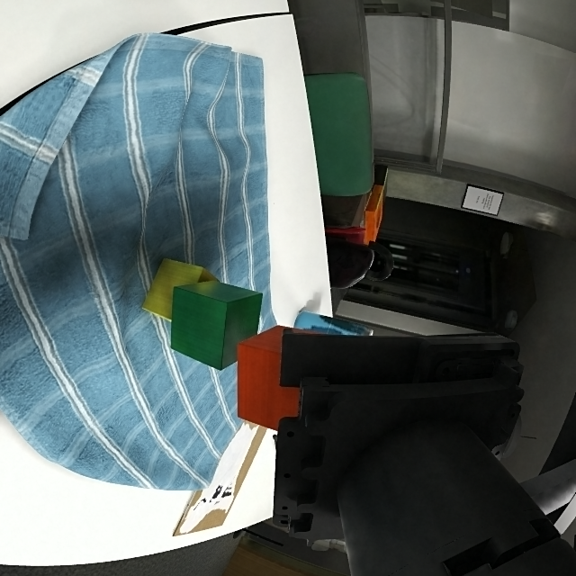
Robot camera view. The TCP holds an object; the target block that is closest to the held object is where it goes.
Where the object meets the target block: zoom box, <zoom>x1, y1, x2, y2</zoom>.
<zoom>90, 210, 320, 440</zoom>
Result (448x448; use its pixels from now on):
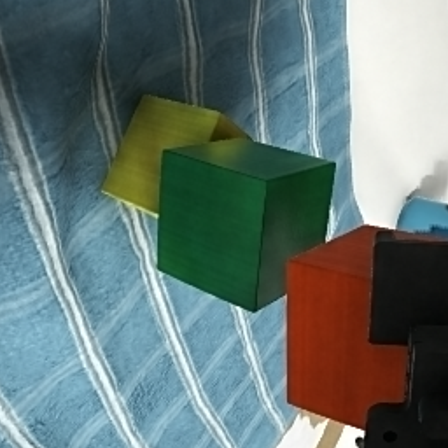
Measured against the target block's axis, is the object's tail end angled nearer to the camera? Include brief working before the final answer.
Leading end at [327, 309]
10 mm back along its center line: [353, 316]
If it were straight, that would be at [353, 318]
The difference has a component of 0.8 px nearer to the camera
At about 1.04 px/mm, that's 0.8 / 1.04 = 0.8 mm
Its tail end leans asin(0.8 / 10) = 5° that way, so its leading end points further from the camera
Answer: Yes
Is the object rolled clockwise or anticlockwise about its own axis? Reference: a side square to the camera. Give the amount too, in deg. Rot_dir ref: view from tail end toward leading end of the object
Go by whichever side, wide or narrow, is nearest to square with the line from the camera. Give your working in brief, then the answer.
Across its leading end, its midline runs from [325, 372] to [329, 239]
Square to the camera, that would run from [307, 379] to [346, 239]
So it's rolled about 27° anticlockwise
Answer: Anticlockwise, 27°
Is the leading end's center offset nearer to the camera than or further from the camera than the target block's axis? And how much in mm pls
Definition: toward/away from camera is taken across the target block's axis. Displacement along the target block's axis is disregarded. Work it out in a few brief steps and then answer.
Leading end at [327, 309], target block at [298, 234]
Gap along the axis ≈ 26.0 mm
Pushed straight on, it lands at [263, 286]
Its miss has a component of 16.0 px nearer to the camera
Scale that way ≈ 1.3 px/mm
Offset = 16.0 / 1.3 = 12.3 mm
Answer: Nearer, 12.3 mm
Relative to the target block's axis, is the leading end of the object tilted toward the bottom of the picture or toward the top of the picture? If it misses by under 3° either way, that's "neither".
Down
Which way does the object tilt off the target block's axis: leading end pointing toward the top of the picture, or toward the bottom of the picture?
Down
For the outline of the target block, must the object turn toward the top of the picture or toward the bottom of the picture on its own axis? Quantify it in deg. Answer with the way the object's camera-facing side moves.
0°
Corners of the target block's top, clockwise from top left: [266, 180], [337, 161], [322, 274], [254, 315]
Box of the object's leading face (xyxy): [285, 223, 364, 404]
